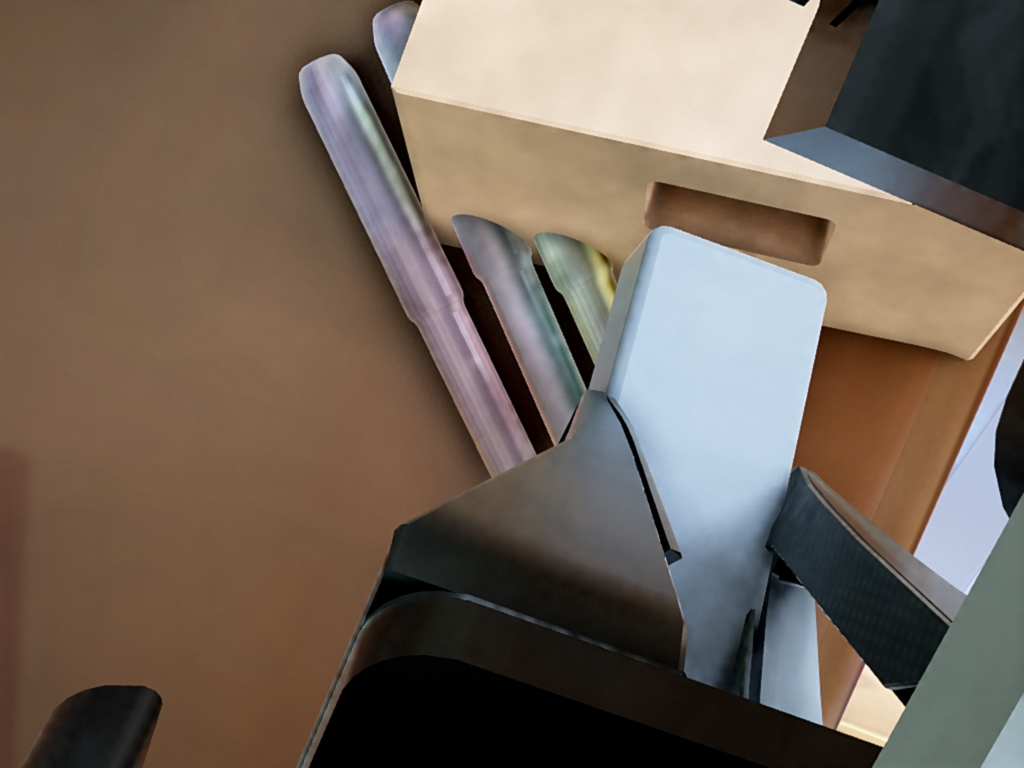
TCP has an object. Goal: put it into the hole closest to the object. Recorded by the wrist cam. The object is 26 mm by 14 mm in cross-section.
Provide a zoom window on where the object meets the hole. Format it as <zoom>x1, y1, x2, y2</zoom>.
<zoom>464, 30, 1024, 590</zoom>
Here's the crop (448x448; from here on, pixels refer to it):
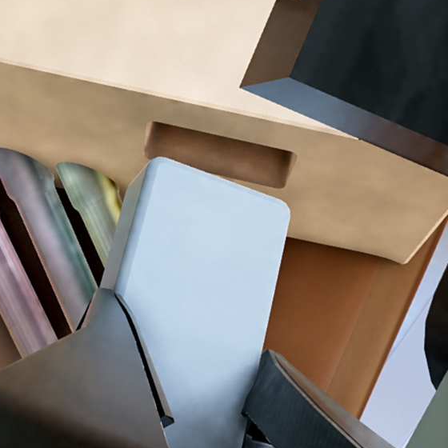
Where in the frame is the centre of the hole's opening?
(217, 155)
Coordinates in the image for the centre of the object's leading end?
(209, 190)
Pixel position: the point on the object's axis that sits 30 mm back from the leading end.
(169, 352)
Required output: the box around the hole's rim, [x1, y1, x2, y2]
[143, 119, 299, 190]
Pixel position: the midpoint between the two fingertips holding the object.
(173, 353)
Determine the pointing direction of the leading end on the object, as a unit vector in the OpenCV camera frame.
[0.27, -0.91, 0.32]
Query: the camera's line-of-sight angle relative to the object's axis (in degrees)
64°
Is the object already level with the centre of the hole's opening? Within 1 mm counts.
no
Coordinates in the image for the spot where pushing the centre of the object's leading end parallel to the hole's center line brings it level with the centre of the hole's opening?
(220, 143)
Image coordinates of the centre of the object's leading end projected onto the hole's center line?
(205, 202)
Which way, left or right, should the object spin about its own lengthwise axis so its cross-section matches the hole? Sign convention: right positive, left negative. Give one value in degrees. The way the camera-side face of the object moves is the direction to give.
-16
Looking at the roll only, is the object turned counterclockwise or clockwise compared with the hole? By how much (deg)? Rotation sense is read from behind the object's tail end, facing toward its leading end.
clockwise, 16°
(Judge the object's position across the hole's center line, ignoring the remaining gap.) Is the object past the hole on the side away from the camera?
No
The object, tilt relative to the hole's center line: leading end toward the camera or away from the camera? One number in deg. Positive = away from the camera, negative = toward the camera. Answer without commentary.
0
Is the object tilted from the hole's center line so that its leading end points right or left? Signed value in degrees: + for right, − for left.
0
